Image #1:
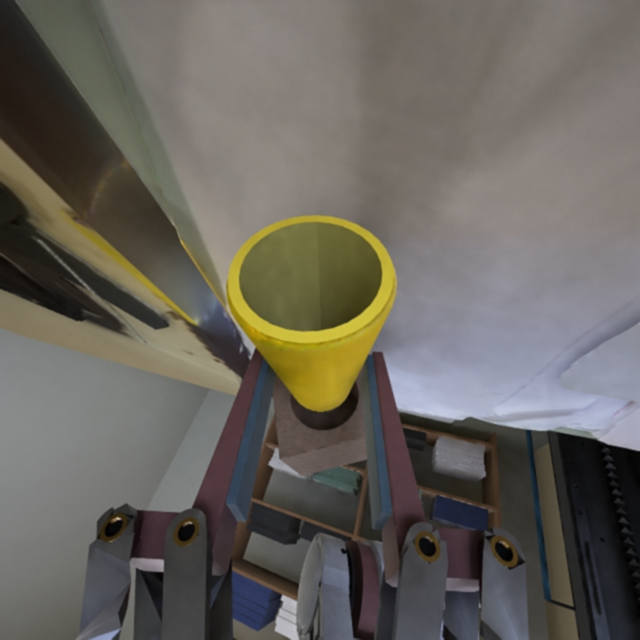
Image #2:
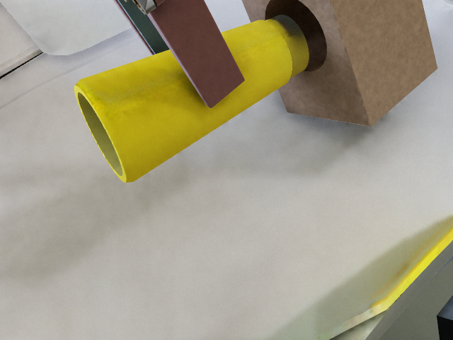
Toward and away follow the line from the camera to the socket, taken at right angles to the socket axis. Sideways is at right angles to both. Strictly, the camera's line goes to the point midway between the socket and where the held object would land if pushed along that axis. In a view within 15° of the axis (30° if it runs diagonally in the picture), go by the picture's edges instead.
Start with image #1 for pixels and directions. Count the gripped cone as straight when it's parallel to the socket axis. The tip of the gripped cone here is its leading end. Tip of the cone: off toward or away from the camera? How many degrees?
Away, 7.6°
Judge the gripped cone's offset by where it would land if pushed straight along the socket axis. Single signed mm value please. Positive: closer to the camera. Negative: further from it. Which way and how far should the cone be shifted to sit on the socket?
2.5
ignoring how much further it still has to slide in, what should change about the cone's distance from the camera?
make it closer
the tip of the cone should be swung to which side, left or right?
right
